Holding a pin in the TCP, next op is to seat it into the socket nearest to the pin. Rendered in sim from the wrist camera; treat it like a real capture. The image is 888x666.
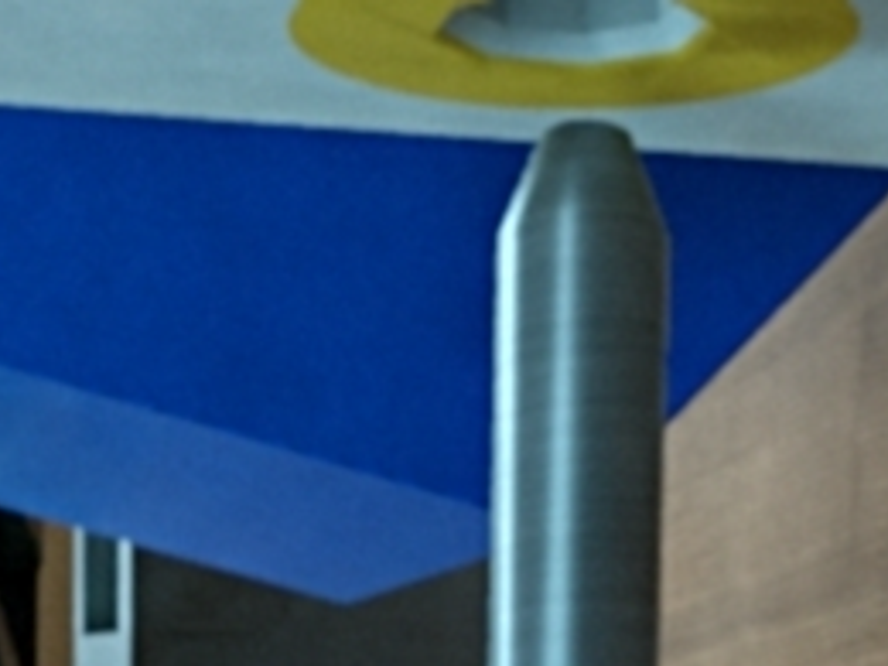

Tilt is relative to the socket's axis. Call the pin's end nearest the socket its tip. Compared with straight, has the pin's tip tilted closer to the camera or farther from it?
Farther from the camera.
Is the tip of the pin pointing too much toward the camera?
No
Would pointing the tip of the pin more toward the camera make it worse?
No
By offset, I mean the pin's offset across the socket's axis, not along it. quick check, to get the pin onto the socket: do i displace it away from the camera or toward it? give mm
toward the camera, 2 mm
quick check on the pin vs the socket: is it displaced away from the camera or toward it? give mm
away from the camera, 2 mm
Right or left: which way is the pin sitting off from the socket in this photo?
right
